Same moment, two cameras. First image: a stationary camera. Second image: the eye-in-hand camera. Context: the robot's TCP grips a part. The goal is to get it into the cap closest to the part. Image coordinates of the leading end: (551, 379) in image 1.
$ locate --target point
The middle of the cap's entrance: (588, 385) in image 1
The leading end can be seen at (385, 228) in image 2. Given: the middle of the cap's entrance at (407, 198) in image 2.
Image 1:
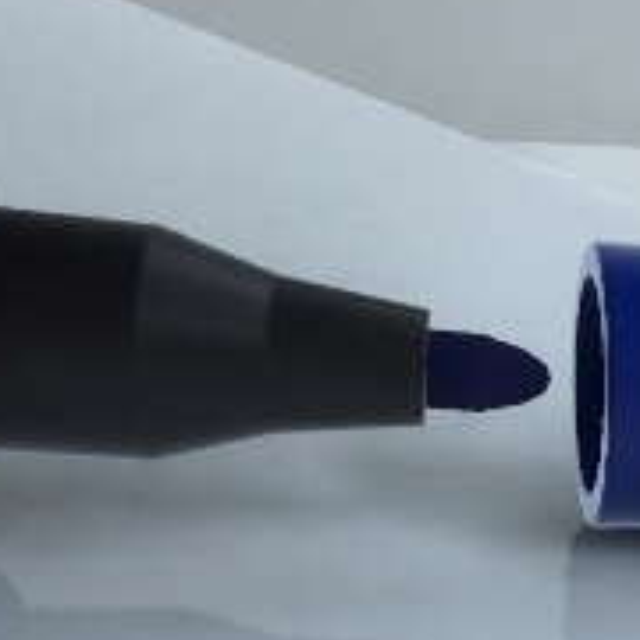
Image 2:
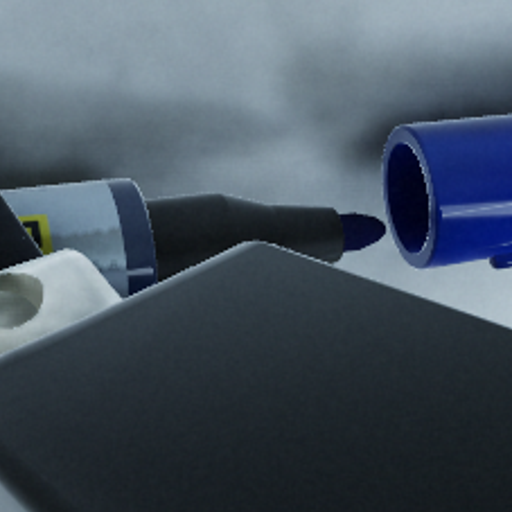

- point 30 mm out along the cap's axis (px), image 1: (33, 367)
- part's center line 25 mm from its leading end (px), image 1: (76, 337)
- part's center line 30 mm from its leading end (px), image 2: (146, 256)
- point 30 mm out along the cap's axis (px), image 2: (164, 231)
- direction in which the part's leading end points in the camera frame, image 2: [0.95, -0.11, 0.29]
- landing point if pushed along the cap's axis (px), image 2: (405, 225)
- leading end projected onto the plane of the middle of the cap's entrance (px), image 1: (597, 380)

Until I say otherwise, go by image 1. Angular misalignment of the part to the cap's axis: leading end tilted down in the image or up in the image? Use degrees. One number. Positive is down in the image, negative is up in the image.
3

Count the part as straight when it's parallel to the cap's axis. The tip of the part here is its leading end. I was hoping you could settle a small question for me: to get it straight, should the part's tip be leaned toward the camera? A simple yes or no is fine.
No

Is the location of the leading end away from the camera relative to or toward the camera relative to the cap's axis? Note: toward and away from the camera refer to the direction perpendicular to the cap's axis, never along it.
toward

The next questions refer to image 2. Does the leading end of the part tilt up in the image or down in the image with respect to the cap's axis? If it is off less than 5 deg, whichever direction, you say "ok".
ok

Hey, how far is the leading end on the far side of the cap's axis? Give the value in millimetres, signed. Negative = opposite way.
1.9
